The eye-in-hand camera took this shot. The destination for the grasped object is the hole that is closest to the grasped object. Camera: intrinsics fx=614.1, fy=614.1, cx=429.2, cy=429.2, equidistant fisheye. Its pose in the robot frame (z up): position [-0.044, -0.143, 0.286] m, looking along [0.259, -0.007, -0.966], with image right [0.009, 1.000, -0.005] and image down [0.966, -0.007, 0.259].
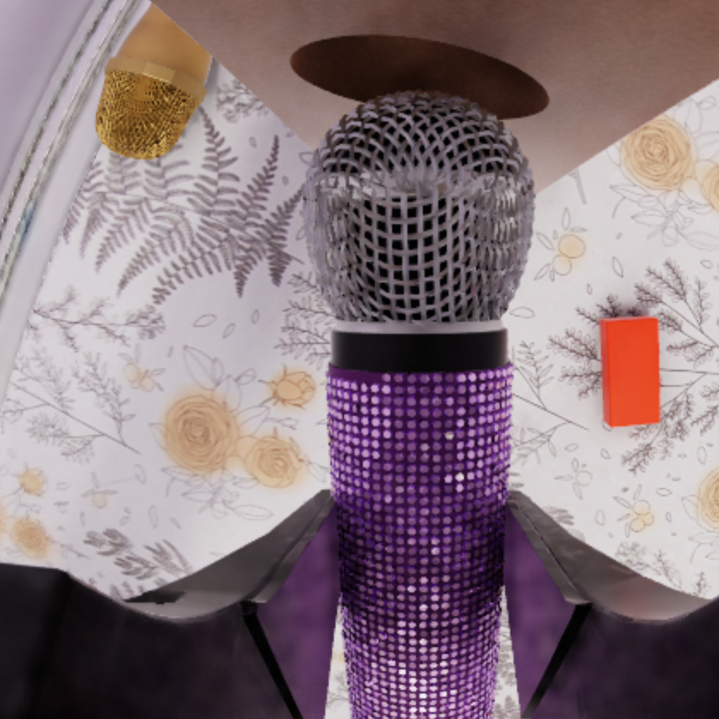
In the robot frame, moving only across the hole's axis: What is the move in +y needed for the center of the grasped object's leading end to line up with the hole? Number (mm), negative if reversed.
0.1
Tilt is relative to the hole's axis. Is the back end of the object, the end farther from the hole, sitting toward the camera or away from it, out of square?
Toward the camera
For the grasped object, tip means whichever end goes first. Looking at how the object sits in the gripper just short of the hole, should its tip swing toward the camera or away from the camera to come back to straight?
Its tip should swing 2° toward the camera.
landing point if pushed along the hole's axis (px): (419, 93)
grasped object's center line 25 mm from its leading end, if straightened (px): (400, 201)
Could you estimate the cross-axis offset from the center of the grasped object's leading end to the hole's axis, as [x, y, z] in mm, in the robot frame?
[0.0, 0.1, 7.8]
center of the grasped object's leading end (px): (419, 96)
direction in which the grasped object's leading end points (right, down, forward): [0.00, -0.97, -0.23]
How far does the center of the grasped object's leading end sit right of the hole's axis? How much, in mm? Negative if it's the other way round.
0.5
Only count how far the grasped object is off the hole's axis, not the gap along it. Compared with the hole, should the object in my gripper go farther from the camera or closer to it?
It should go closer to the camera.
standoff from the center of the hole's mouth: 0.7 mm
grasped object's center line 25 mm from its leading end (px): (418, 202)
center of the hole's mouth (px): (419, 83)
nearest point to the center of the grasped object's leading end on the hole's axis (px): (418, 86)
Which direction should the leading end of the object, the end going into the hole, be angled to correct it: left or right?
right
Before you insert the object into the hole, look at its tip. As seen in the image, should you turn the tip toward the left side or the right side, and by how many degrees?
The right side, 9 degrees
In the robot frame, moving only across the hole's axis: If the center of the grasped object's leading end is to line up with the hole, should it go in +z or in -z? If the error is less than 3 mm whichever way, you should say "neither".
+z
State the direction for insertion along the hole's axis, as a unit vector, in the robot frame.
[-0.99, 0.17, 0.00]
